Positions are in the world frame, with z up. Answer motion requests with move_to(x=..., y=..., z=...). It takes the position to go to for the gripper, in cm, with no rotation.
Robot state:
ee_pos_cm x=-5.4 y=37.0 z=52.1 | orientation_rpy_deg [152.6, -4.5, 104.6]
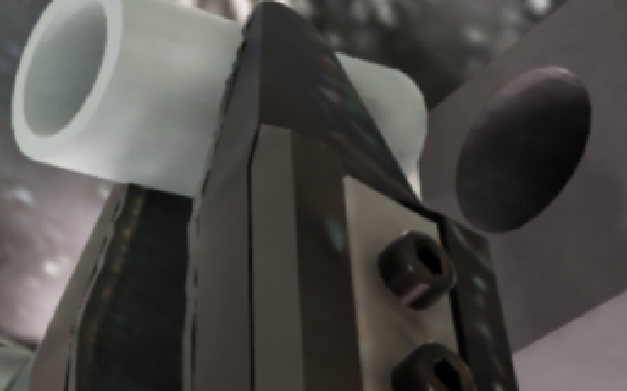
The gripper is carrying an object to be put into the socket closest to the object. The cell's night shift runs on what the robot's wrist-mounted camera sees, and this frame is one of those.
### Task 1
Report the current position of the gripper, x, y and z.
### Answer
x=-5.4 y=37.0 z=52.1
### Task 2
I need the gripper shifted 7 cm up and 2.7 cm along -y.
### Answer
move_to(x=-5.4, y=34.3, z=59.1)
